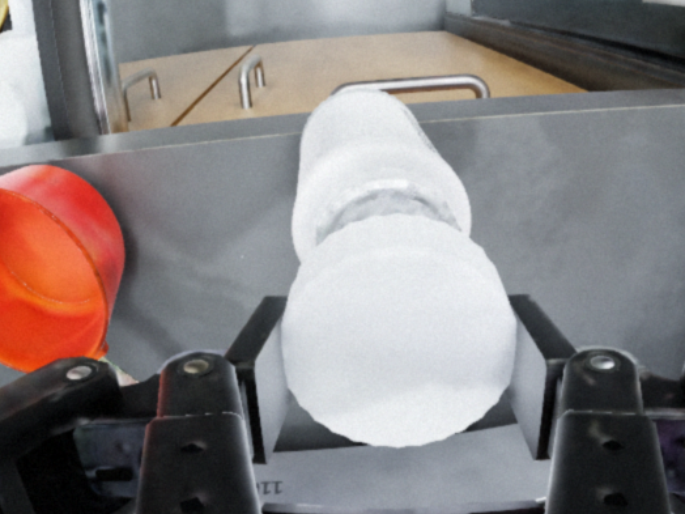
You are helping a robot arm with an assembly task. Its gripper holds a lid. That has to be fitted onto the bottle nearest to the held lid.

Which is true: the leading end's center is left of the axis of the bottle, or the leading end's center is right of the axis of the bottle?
Left

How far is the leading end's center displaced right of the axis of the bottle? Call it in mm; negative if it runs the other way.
-2.0

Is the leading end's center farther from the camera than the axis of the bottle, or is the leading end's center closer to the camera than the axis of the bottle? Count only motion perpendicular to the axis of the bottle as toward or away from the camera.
Farther

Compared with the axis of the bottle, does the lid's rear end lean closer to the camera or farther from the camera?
Closer

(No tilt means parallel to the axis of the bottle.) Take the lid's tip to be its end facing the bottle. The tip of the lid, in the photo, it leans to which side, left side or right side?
right
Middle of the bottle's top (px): (389, 252)
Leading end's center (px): (397, 316)
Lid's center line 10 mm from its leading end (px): (398, 337)
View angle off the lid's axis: 29°
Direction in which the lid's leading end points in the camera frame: [0.00, -0.25, 0.97]
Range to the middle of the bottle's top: 14.6 cm
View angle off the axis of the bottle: 29°
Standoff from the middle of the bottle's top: 21.9 mm
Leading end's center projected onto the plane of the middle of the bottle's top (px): (386, 270)
